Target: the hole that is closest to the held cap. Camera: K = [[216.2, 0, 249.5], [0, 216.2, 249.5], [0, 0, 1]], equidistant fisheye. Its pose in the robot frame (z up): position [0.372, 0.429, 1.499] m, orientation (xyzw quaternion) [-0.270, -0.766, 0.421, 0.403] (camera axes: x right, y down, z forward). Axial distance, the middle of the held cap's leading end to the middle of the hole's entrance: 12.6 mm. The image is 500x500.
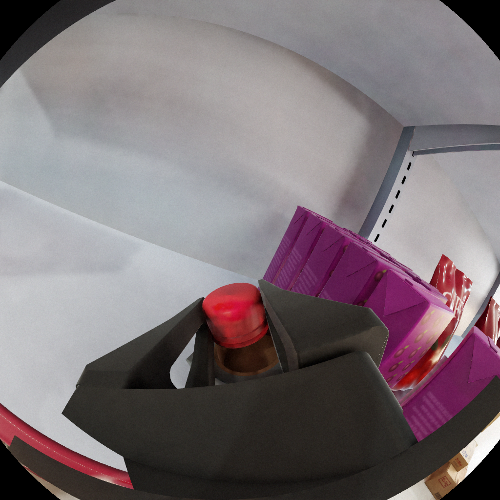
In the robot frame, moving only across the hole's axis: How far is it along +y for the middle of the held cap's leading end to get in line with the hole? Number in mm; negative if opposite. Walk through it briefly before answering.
Move right ≈ 1.8 mm, along [-0.65, 0.49, 0.58]
Move to the far side ≈ -2.2 mm, along [-0.66, -0.74, -0.11]
y: 1.8 × 0.49 + -2.2 × -0.74 = 2.5 mm
Final answer: 2.5
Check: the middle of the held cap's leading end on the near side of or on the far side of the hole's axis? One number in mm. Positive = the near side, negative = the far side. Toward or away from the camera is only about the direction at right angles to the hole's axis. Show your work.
Leading end at (240,327), hole at (250,344)
Gap along the axis ≈ 12.6 mm
Pushed straight in, it lands at (246,343)
Its miss has a component of 2.7 px to the far side
Scale that way ≈ 1.24 px/mm
Offset = 2.7 / 1.24 = 2.2 mm
Final answer: -2.2
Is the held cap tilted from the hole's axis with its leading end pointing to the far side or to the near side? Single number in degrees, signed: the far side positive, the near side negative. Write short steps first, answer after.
If it were straight, the held cap would be seen about 49° from end-on
It's seen about 54° from end-on
Its rear end leans 54 - 49 = 5° to the far side, so its leading end points to the near side
Final answer: -5
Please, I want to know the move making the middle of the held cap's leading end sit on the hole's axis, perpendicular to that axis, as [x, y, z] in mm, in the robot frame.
[0.3, 2.5, 1.3]
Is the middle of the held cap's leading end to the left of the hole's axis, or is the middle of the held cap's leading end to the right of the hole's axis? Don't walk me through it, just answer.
left
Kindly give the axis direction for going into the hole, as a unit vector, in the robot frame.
[-0.37, 0.46, -0.81]
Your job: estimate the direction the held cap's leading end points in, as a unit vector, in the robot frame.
[-0.30, 0.51, -0.80]
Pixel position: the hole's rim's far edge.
(242,324)
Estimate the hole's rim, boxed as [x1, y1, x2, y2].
[217, 321, 284, 372]
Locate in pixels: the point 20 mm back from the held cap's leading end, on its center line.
(230,296)
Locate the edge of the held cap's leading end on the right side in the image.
(269,318)
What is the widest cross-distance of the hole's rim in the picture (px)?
69 px
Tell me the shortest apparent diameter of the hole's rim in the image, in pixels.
49 px
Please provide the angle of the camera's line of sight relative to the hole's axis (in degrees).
44°
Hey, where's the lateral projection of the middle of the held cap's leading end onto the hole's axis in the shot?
(244,329)
